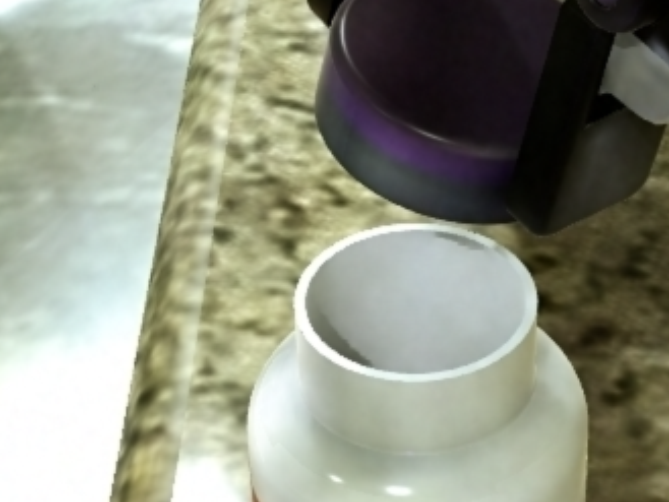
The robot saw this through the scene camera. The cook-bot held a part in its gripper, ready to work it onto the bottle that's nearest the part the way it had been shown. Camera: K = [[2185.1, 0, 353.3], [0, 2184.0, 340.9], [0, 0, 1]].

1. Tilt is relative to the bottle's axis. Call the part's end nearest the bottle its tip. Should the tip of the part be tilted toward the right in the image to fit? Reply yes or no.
yes
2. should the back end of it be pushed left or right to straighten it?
left
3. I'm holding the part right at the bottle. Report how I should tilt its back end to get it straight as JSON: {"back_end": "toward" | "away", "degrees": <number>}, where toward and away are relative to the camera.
{"back_end": "away", "degrees": 5}
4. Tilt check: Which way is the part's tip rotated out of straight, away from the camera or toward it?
The tip is rotated 5° away from the camera.
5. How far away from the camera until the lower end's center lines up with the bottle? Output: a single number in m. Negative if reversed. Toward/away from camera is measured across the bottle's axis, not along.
-0.0135
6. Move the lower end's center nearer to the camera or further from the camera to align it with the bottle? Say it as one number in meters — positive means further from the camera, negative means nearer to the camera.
-0.0135
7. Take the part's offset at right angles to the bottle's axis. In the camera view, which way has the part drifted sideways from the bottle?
To the right
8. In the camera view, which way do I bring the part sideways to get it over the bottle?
To the left
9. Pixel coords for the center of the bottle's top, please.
[415, 299]
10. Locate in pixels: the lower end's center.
[454, 126]
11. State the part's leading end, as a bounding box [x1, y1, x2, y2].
[314, 35, 592, 227]
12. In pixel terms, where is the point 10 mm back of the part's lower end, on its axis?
[470, 71]
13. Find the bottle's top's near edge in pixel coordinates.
[415, 382]
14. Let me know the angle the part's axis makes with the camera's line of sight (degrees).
50
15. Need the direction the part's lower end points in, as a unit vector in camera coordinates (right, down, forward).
[-0.18, 0.68, 0.72]
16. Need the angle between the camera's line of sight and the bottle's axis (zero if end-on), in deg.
50
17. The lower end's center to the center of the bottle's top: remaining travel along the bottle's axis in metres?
0.0197 m
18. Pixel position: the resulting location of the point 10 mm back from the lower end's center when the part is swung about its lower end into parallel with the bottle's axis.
[454, 66]
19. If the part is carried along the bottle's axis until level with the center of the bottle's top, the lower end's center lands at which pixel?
[454, 238]
